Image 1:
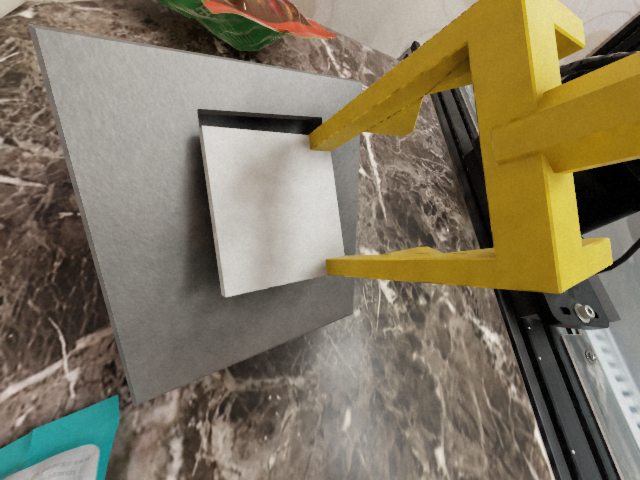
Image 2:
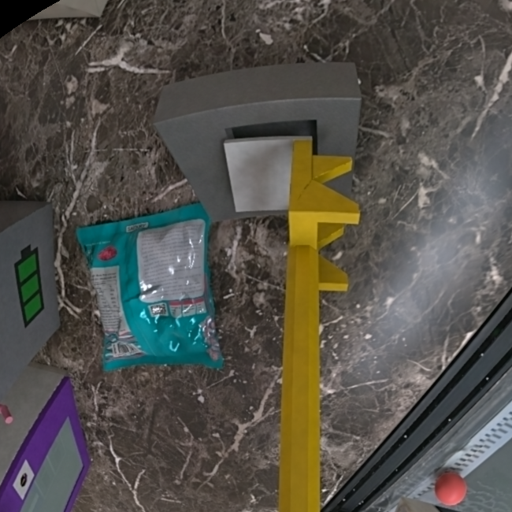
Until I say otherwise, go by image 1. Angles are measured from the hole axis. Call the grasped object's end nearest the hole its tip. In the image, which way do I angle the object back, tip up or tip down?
Tip up

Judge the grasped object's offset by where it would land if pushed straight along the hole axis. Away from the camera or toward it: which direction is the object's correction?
Away from the camera.

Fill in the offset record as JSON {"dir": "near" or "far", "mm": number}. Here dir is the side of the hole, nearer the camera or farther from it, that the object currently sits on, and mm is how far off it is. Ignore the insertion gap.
{"dir": "near", "mm": 1.1}

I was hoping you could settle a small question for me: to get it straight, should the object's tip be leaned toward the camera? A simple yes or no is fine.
Yes

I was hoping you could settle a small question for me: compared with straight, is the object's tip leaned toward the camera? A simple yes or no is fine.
No

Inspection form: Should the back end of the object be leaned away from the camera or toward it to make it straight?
The back end should be leaned 8° away from the camera.

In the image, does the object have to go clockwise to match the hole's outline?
No.

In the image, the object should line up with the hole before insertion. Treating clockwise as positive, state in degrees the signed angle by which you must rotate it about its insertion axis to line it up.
-3°

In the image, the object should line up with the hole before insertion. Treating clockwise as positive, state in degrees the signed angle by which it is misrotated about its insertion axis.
+3°

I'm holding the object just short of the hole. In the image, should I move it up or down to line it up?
up

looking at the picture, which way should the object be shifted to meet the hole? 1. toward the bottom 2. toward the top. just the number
2

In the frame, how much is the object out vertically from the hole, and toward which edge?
5.5 mm, toward the bottom edge
